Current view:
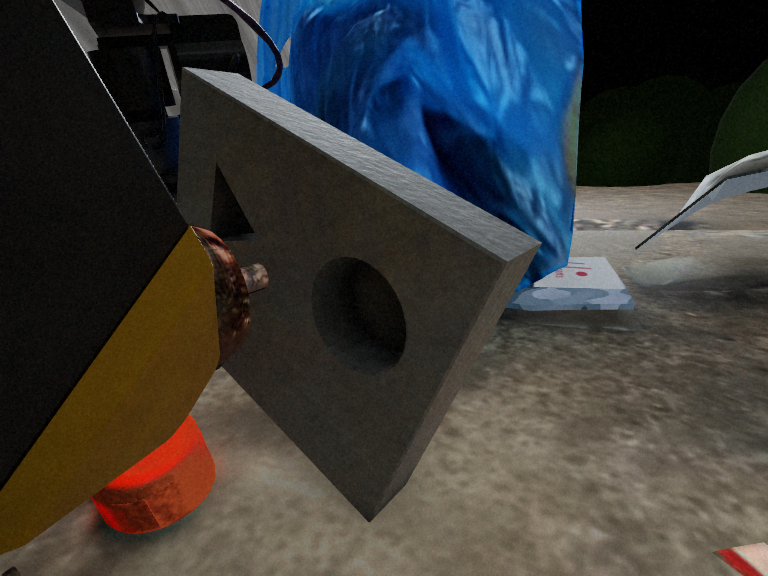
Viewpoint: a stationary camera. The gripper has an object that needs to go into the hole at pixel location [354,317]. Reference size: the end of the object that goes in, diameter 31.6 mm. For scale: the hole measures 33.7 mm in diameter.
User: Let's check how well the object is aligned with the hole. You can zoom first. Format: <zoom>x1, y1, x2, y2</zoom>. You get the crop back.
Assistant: <zoom>120, 20, 520, 420</zoom>
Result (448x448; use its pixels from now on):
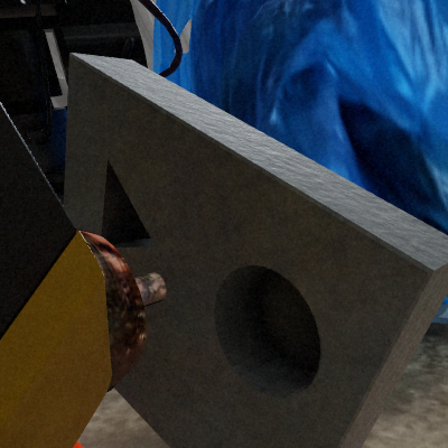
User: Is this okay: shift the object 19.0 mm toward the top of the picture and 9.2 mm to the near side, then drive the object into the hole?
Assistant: No. That move goes the wrong way. Shift the object 19.0 mm toward the bottom of the picture and 9.2 mm to the near side. Then slide it straight in.
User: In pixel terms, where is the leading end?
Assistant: (156, 286)
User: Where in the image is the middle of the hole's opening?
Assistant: (263, 333)
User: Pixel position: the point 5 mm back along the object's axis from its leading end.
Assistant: (137, 292)
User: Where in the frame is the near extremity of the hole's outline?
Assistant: (314, 318)
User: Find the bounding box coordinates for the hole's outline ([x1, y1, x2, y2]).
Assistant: [214, 265, 320, 397]
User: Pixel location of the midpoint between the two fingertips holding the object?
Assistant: (35, 376)
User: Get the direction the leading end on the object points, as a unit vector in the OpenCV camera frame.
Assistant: [0.62, -0.27, 0.73]
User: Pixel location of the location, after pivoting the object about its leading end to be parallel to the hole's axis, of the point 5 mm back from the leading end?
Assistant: (137, 292)
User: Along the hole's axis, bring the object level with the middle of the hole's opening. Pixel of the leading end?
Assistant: (212, 270)
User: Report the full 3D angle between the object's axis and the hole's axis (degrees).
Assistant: 1 degree
